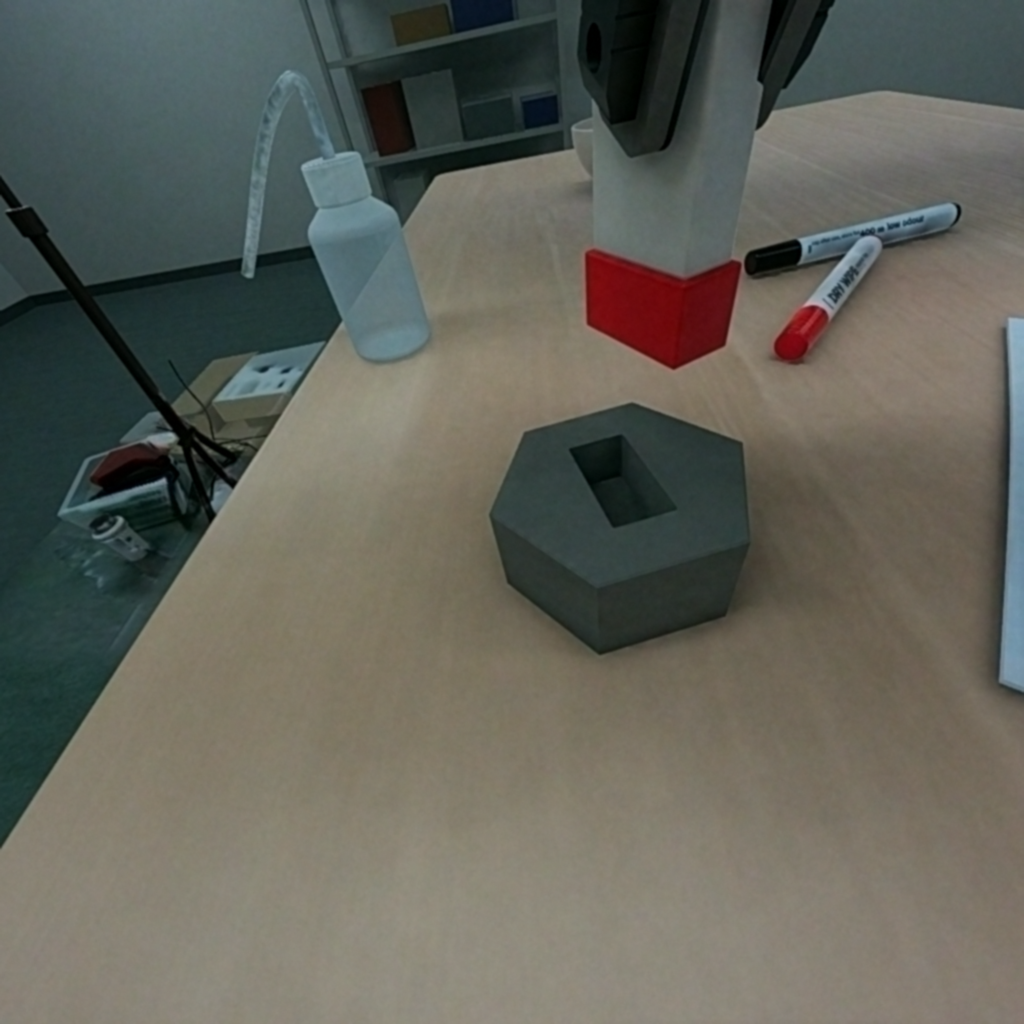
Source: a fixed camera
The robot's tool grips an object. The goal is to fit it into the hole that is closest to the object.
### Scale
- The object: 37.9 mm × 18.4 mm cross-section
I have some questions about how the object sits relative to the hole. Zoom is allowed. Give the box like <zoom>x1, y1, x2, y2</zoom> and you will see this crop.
<zoom>420, 80, 920, 580</zoom>
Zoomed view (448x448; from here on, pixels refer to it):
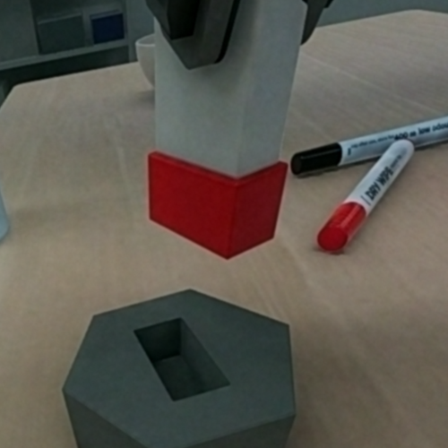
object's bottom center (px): x=206, y=228
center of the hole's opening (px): x=177, y=355
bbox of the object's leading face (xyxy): [148, 202, 275, 261]
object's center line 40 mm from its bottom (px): x=218, y=74
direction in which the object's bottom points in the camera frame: [0.14, 0.69, 0.71]
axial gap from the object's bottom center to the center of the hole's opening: 35 mm
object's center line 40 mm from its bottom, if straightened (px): x=216, y=75
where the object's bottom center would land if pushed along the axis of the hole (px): x=201, y=317

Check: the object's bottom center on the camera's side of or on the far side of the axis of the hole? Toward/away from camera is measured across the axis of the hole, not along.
far side

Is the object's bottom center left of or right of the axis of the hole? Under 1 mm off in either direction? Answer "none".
right

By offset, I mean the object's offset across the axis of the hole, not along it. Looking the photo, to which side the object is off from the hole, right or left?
Right

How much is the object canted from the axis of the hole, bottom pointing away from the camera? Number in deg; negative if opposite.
0

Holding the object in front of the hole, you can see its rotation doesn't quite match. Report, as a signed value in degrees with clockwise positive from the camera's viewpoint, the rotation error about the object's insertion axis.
-15 degrees

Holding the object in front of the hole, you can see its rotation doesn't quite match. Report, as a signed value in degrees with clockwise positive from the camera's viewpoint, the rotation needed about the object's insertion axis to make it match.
+15 degrees

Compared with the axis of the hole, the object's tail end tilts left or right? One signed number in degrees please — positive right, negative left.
1
